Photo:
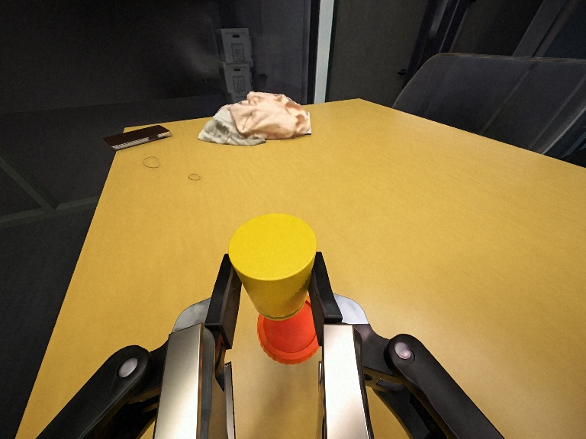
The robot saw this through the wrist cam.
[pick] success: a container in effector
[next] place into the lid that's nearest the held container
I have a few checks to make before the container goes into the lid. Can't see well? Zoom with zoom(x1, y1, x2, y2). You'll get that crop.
zoom(200, 150, 410, 360)
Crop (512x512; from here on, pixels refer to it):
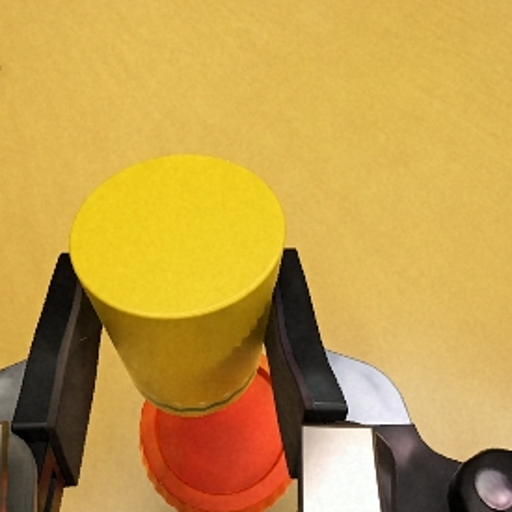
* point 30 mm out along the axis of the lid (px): (220, 368)
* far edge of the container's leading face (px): (192, 292)
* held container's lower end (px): (194, 349)
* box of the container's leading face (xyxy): [127, 292, 260, 418]
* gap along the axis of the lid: 30.9 mm
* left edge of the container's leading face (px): (127, 354)
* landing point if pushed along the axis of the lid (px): (198, 400)
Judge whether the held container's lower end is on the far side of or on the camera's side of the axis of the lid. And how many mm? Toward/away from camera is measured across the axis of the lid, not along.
5.4 mm to the far side
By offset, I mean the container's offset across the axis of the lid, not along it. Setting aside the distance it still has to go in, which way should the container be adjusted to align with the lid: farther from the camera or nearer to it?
Nearer
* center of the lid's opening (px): (221, 416)
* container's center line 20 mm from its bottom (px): (188, 305)
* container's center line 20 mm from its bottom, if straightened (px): (190, 306)
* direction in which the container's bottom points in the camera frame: [0.02, 0.74, 0.67]
